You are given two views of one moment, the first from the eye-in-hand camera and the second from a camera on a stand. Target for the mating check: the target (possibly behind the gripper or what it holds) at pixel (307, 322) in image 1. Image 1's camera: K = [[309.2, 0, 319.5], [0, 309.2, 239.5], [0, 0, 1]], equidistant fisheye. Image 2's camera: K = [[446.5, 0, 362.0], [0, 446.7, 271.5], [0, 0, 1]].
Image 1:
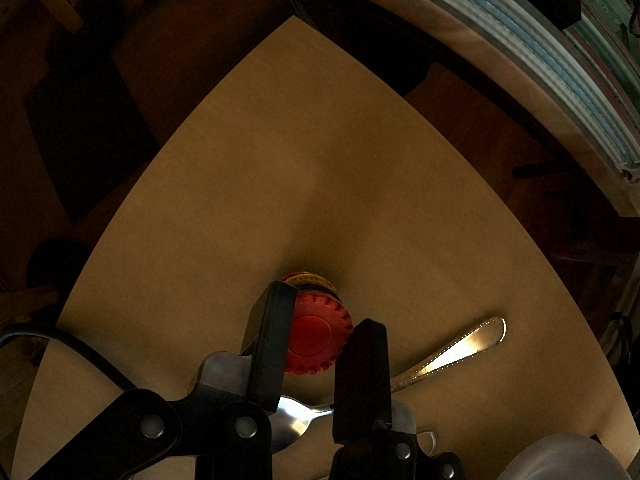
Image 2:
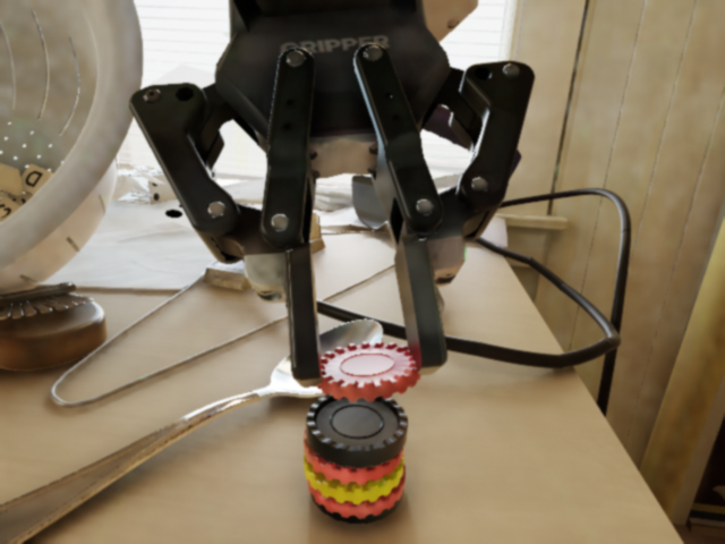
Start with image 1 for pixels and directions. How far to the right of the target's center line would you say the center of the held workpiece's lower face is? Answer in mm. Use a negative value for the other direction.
-1.7
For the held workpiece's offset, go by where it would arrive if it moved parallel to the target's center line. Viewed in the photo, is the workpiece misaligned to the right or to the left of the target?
Left
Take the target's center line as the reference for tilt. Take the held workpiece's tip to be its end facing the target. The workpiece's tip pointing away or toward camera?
toward
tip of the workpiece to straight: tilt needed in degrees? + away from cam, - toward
+10°
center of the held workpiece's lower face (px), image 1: [306, 331]
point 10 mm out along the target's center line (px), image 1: [310, 330]
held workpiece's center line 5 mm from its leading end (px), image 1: [308, 338]
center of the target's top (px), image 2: [357, 416]
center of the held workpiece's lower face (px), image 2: [368, 376]
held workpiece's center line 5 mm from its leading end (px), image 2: [366, 361]
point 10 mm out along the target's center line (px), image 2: [358, 388]
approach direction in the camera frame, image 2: [-0.05, 0.95, 0.31]
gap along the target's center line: 14.3 mm
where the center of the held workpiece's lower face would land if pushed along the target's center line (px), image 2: [365, 416]
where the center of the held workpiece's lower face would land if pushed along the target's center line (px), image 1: [301, 319]
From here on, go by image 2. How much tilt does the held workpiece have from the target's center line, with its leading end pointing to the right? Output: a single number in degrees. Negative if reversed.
8
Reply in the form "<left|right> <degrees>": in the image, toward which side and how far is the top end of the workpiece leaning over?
left 8
